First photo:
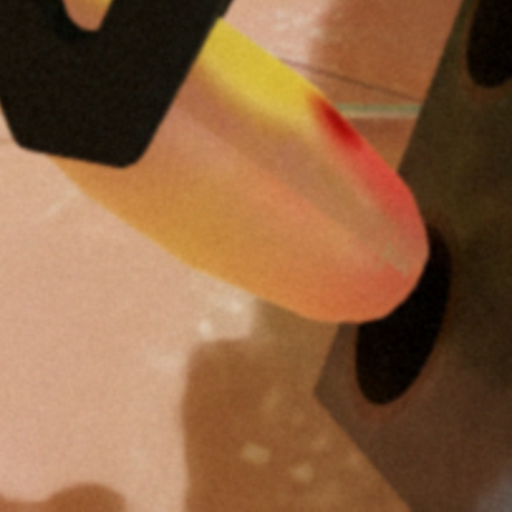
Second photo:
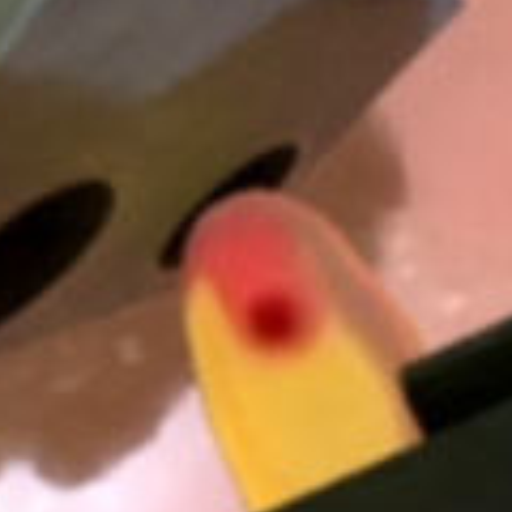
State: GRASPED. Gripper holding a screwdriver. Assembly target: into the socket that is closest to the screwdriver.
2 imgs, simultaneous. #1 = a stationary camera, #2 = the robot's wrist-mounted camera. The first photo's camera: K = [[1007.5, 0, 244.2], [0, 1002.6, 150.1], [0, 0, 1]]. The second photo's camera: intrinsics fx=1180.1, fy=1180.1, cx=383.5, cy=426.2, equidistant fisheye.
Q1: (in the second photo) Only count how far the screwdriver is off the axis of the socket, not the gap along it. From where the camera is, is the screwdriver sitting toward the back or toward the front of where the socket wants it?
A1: front

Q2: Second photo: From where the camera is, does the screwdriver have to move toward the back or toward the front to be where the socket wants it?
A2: back

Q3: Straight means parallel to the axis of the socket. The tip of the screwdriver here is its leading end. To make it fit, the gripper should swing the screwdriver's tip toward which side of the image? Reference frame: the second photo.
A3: Left

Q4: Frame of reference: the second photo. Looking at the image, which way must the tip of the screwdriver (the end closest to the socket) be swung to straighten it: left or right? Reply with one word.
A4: left

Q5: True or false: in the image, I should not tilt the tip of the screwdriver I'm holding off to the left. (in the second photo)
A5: False

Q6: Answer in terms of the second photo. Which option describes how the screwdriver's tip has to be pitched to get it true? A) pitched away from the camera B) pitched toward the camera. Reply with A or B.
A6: B

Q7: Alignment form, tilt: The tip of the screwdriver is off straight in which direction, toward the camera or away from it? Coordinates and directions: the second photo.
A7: The tip is off straight by 9° away from the camera.
